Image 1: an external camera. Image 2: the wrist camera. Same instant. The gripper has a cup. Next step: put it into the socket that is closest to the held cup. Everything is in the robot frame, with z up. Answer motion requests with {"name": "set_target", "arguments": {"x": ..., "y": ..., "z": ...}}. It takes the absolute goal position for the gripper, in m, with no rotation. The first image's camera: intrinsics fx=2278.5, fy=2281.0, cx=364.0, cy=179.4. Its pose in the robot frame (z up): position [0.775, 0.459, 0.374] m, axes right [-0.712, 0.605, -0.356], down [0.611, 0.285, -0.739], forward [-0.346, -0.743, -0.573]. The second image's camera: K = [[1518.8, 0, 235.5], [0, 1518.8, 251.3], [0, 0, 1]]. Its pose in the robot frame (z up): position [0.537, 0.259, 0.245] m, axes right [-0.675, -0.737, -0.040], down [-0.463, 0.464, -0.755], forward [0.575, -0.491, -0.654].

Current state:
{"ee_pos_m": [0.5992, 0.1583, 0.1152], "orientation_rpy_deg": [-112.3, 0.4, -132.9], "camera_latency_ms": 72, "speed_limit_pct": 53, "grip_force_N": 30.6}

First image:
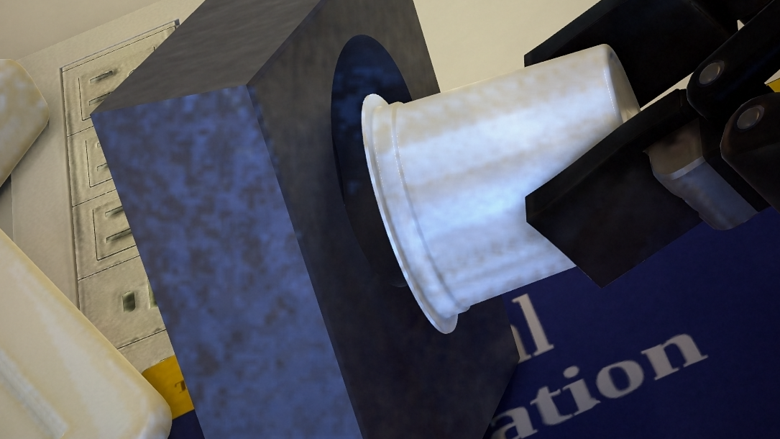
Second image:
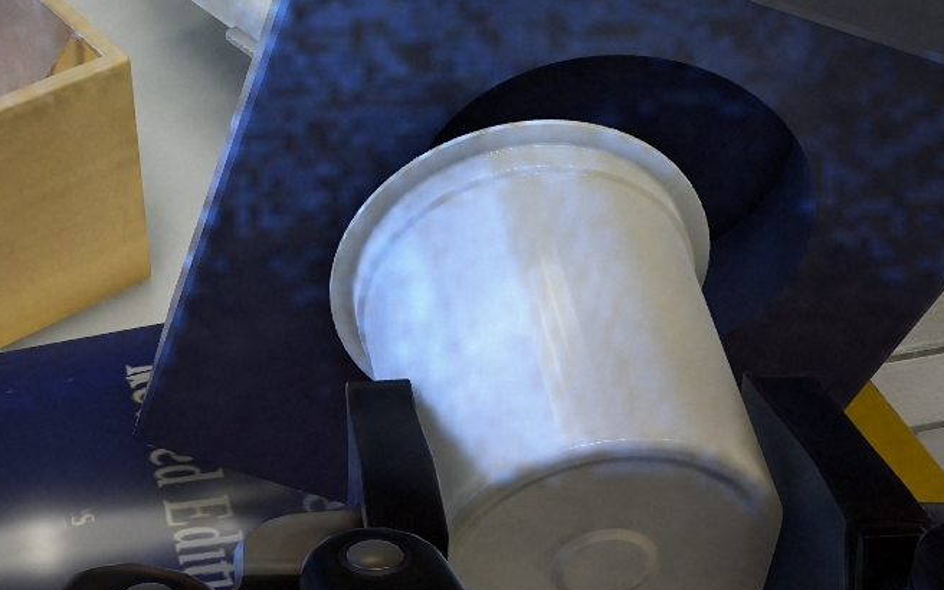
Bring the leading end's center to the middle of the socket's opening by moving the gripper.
{"name": "set_target", "arguments": {"x": 0.5943, "y": 0.1479, "z": 0.1211}}

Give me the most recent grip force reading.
30.6 N
